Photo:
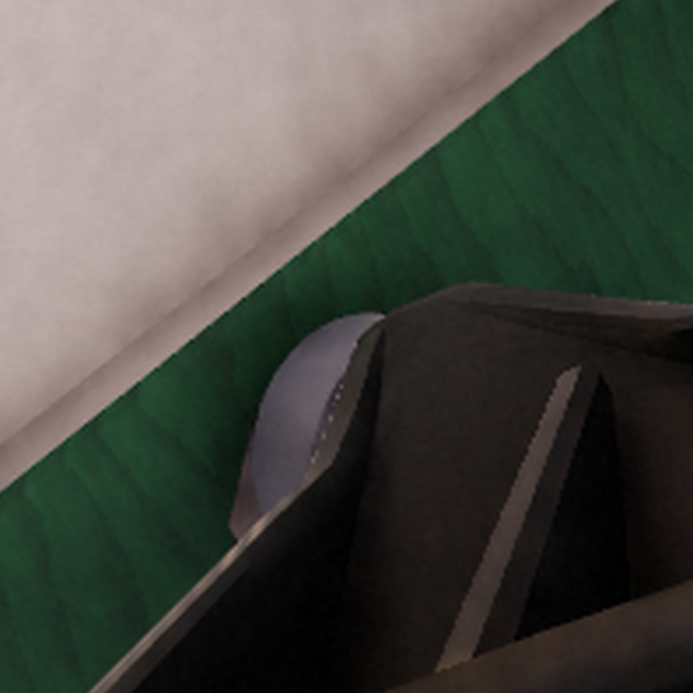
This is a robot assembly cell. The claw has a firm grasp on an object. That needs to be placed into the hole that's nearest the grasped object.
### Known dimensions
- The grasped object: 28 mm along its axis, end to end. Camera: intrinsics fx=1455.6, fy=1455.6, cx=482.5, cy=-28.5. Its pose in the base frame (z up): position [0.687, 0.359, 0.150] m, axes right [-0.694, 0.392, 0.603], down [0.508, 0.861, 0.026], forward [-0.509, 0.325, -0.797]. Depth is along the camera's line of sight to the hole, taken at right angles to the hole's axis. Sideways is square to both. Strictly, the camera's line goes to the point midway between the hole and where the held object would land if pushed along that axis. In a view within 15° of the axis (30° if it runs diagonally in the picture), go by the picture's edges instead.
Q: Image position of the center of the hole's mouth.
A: (362, 476)

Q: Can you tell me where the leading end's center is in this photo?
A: (353, 437)

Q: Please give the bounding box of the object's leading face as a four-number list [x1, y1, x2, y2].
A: [247, 312, 449, 566]

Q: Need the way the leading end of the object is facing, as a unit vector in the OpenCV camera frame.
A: [-0.64, 0.08, 0.77]

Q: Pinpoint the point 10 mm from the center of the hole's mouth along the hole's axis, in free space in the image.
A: (414, 505)

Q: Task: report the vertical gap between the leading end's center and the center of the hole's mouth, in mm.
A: 2.2 mm

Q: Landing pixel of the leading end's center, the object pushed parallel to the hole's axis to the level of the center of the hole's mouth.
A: (342, 431)

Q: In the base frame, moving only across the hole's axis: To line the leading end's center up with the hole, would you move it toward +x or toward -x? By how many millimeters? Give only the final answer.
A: +x, 0.5 mm

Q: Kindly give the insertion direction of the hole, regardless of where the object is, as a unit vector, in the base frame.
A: [0.00, 0.00, -1.00]

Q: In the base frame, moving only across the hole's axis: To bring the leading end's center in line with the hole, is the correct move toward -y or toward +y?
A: +y

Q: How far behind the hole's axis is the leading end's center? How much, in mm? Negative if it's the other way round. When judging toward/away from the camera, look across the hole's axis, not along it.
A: -5.1

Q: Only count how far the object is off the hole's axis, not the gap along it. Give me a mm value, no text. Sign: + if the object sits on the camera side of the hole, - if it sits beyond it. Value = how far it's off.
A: 5.1

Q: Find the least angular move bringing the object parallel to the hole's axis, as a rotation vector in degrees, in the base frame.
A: [-4, 6, 0]

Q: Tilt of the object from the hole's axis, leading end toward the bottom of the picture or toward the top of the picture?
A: Down

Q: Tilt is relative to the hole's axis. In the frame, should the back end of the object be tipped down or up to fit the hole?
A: down
